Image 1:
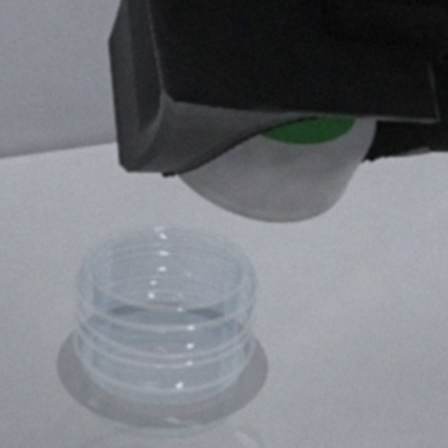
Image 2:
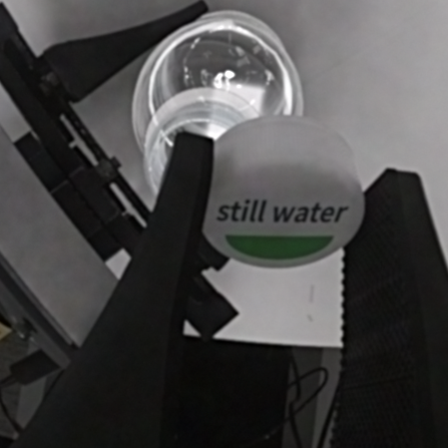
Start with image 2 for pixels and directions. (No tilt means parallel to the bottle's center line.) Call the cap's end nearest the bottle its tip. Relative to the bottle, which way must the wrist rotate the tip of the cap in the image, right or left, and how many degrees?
Right, 2 degrees
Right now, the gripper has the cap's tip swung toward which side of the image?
Left
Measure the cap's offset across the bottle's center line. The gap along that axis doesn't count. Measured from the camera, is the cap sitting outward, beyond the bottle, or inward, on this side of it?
Inward
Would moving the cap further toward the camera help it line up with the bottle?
No
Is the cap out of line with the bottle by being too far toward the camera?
Yes
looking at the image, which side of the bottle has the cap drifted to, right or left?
right
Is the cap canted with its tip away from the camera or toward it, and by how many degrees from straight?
Tip toward the camera, 25°
